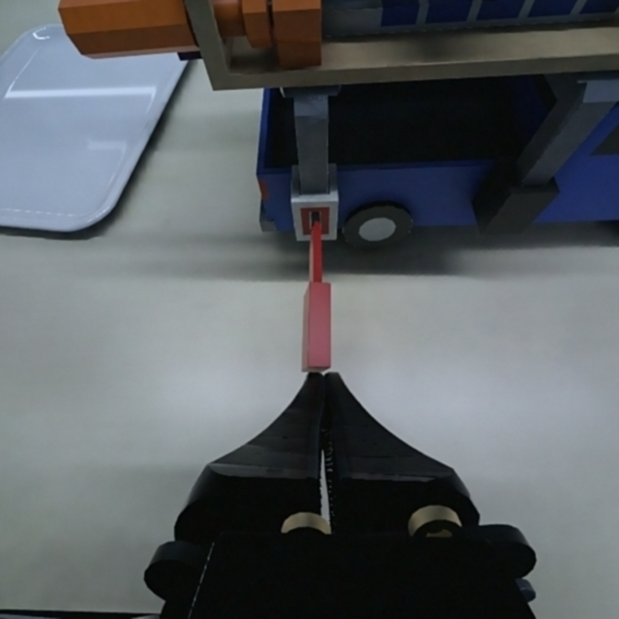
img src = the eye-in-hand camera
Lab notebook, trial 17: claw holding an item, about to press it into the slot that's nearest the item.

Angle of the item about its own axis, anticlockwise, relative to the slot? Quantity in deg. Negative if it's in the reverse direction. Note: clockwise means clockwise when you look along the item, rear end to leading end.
-12
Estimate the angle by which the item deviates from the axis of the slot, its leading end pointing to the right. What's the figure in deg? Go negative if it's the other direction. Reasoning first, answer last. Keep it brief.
Leading end at (315, 224)
50 mm back along its center line: (314, 321)
If it were straight, that would be at (316, 318)
The difference has a component of 2.4 px to the left
At about 2.29 px/mm, that's 2.4 / 2.29 = 1.0 mm
Its rear end leans asin(1.0 / 50) = 1° that way, so its leading end points to the right
Final answer: 1
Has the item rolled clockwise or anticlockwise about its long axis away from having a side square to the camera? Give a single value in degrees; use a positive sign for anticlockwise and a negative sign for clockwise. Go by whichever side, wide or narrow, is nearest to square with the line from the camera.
-10
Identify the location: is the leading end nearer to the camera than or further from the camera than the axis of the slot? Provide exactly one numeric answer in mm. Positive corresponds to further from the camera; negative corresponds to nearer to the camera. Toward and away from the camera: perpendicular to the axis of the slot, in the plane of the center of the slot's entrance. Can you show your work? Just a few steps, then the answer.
Leading end at (315, 224), slot at (315, 221)
Gap along the axis ≈ 3.8 mm
Pushed straight in, it lands at (315, 218)
Its miss has a component of 3.4 px nearer to the camera
Scale that way ≈ 1.31 px/mm
Offset = 3.4 / 1.31 = 2.6 mm
Final answer: -2.6
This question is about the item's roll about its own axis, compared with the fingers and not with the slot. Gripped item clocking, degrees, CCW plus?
-11°
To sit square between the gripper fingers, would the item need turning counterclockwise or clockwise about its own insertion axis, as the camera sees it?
Counterclockwise
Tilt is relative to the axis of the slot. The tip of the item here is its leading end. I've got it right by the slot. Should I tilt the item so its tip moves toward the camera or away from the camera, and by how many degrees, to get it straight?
Tip away from the camera, 4°
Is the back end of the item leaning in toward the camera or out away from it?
away
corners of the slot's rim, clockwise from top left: (310, 212), (320, 212), (320, 229), (310, 230)
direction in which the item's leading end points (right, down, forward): [0.02, -0.95, 0.32]
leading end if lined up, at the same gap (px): (315, 227)
